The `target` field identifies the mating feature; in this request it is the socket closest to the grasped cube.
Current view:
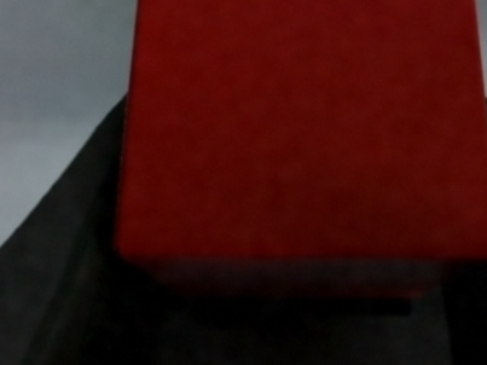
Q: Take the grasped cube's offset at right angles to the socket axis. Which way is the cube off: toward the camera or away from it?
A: Away from the camera, 0.8 mm.
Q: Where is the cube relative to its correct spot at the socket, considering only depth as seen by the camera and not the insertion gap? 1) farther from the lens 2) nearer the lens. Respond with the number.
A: 1
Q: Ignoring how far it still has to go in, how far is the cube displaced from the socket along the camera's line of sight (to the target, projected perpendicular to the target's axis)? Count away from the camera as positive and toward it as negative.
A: +0.8 mm
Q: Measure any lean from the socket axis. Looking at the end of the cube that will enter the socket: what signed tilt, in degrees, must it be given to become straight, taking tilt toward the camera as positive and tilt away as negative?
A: 5°
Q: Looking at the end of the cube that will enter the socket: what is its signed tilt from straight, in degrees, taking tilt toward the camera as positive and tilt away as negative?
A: -5°
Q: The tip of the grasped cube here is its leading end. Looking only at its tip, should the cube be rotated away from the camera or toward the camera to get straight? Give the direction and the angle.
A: Toward the camera, 5°
